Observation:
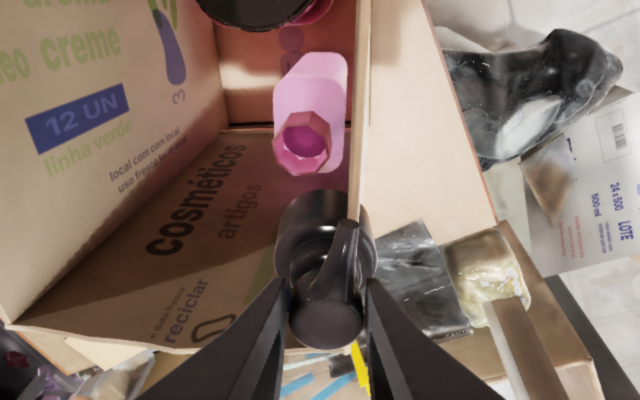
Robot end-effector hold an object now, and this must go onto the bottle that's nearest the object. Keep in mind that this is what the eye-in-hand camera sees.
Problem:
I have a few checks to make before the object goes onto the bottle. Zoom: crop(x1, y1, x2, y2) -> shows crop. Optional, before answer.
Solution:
crop(200, 40, 560, 400)
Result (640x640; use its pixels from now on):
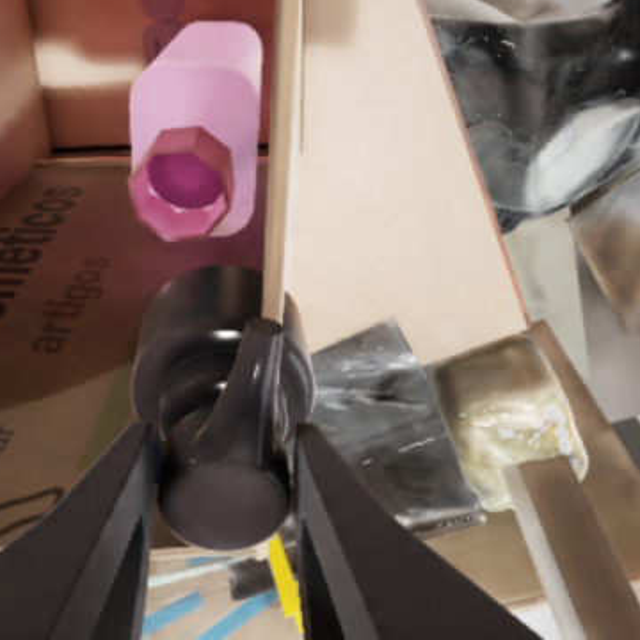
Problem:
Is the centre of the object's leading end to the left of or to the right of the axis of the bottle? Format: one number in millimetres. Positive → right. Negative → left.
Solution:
18.1
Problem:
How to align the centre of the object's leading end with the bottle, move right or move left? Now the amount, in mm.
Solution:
18.1 mm left
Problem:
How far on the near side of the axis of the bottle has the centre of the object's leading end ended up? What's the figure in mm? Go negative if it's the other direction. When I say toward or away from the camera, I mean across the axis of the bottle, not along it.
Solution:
-6.6
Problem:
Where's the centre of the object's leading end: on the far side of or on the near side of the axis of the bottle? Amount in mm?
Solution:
6.6 mm to the far side
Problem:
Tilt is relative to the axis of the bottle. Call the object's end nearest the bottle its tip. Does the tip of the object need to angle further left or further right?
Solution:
Further right
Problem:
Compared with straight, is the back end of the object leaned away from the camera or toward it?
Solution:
Toward the camera
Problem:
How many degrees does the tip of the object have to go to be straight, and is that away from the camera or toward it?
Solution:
2.3°, toward the camera
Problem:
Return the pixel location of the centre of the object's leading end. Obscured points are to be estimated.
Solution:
(222, 337)
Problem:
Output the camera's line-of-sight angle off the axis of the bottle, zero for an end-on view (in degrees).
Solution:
23.4
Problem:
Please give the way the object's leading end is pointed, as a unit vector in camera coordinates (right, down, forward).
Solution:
[0.00, -0.47, 0.88]
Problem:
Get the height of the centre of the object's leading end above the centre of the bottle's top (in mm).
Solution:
54.1
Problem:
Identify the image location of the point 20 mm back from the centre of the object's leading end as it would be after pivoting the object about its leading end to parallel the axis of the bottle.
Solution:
(214, 394)
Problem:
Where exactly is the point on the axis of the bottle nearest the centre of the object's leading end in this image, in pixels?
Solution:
(145, 292)
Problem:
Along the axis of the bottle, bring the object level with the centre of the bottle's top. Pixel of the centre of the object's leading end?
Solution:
(236, 232)
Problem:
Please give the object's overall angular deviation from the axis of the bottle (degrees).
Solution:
5.0
